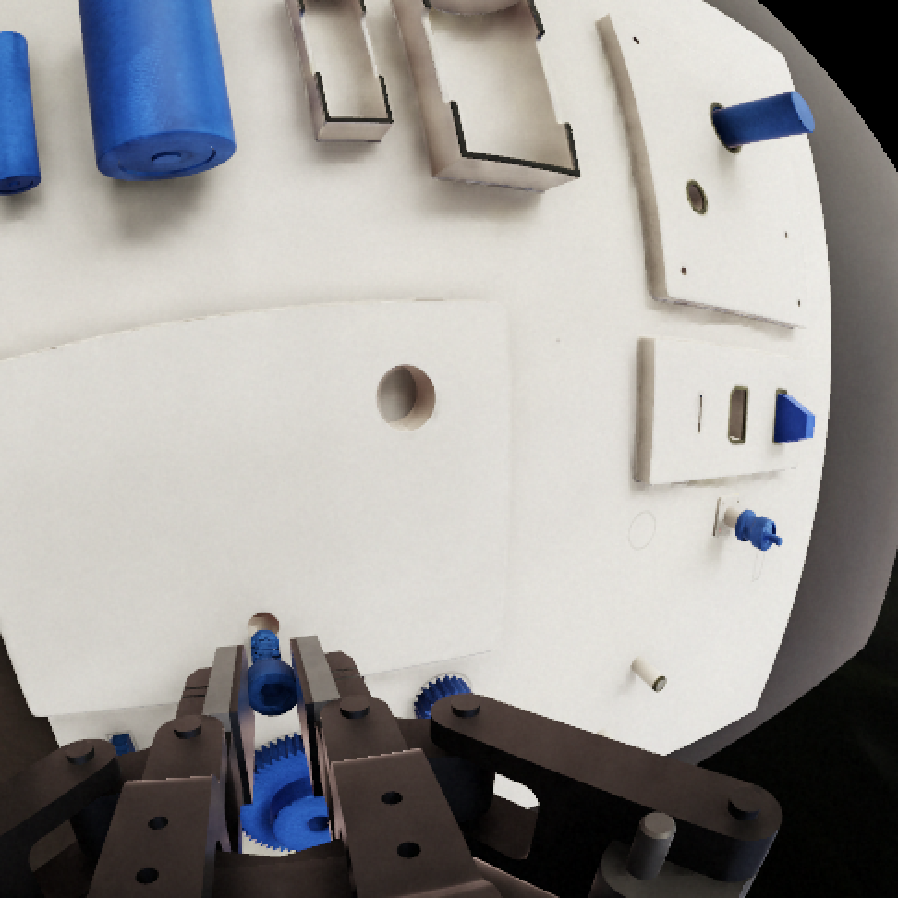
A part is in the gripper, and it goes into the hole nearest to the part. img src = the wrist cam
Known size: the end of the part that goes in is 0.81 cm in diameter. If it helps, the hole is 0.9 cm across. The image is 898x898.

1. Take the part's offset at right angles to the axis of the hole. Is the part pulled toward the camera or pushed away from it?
pushed
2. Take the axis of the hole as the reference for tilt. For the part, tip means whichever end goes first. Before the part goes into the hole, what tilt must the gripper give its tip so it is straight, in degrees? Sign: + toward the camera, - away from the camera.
+4°
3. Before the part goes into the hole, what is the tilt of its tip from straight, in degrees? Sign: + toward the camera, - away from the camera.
-4°
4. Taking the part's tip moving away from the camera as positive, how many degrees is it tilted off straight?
4°
